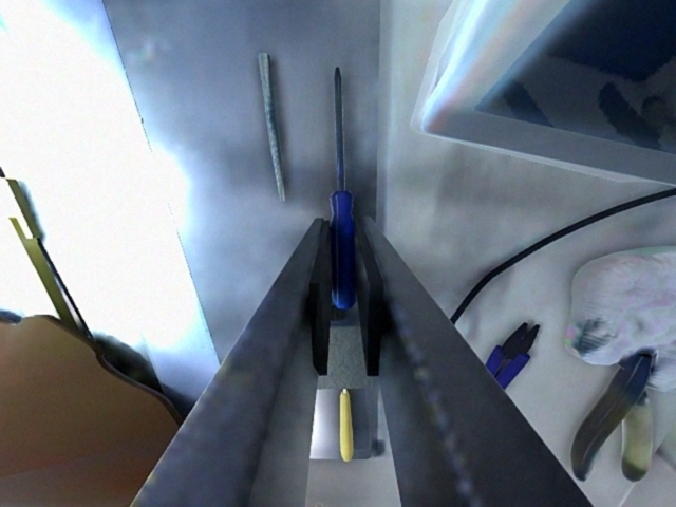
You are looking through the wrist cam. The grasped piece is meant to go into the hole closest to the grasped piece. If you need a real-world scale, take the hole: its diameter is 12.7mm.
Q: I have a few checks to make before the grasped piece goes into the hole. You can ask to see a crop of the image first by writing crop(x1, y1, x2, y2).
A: crop(250, 190, 400, 340)
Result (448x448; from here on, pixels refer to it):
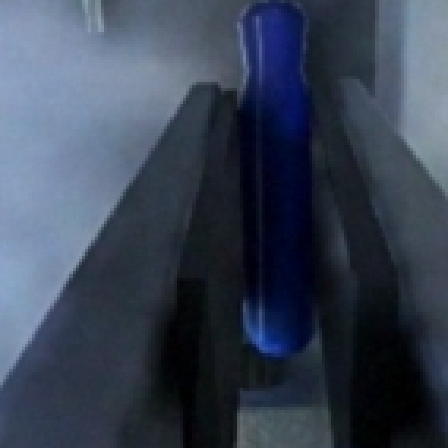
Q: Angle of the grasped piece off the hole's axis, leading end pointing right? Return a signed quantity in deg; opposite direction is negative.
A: 0
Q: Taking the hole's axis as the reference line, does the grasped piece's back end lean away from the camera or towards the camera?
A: Away
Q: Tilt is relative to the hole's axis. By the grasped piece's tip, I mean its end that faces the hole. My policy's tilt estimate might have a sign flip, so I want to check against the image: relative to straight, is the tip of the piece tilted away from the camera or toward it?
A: The tip is tilted toward the camera.
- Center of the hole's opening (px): (255, 364)
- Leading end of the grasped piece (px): (283, 344)
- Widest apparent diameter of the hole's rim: 82 px
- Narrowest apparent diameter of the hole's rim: 48 px
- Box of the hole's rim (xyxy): [214, 342, 296, 390]
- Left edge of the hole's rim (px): (214, 366)
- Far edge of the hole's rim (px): (255, 341)
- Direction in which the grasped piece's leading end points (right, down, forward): [0.04, 0.99, 0.16]
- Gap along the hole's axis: 3.5 mm
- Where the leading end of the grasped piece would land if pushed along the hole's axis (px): (284, 364)
